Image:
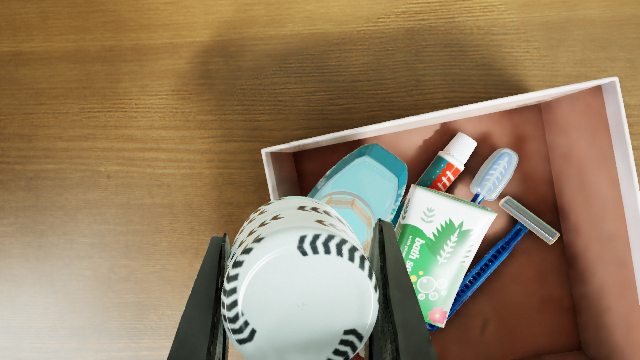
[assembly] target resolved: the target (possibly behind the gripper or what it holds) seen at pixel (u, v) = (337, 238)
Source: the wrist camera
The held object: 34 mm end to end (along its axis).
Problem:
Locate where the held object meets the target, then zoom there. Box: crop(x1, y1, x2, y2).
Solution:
crop(180, 140, 390, 350)
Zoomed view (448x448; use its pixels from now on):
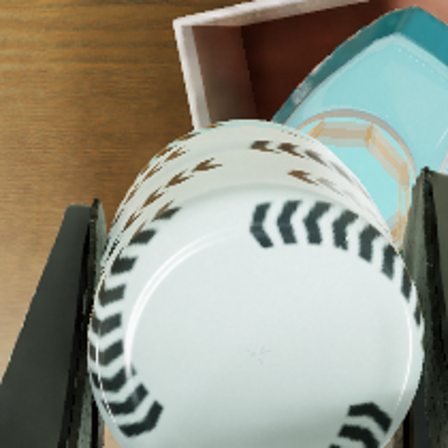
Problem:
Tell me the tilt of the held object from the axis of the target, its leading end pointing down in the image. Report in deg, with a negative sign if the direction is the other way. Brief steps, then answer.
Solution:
Leading end at (245, 244)
30 mm back along its center line: (257, 338)
If it were straight, that would be at (192, 321)
The difference has a component of 17.2 px down in the image
At about 10.4 px/mm, that's 17.2 / 10.4 = 1.7 mm
Its rear end leans asin(1.7 / 30) = 3° that way, so its leading end points up in the image
=> -3
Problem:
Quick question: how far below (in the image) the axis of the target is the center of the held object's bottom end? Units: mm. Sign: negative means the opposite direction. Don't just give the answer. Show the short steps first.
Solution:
Leading end at (245, 244), target at (335, 210)
Gap along the axis ≈ 39.0 mm
Pushed straight on, it lands at (283, 188)
Its miss has a component of 20.8 px up in the image
Scale that way ≈ 5.81 px/mm
Offset = 20.8 / 5.81 = 3.6 mm
=> -3.6
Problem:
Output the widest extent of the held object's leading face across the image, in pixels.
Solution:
255 px
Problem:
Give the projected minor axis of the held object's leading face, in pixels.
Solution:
245 px
